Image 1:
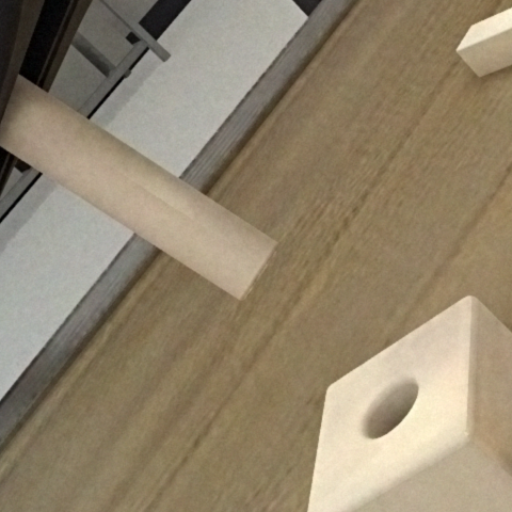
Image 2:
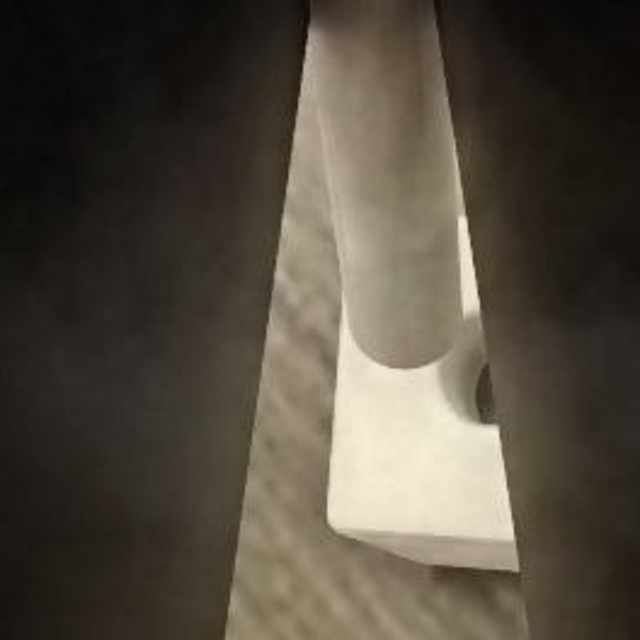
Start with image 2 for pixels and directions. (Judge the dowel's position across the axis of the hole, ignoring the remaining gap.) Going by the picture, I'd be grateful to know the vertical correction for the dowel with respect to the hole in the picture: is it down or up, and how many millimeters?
Up, 2 mm
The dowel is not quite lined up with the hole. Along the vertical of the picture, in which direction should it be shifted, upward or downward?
Upward
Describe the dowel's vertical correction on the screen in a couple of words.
Move it up
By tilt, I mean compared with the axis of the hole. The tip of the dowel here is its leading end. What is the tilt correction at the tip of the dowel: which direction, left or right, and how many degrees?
Right, 14°
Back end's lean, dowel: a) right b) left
a
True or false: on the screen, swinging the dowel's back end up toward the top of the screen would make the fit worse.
True
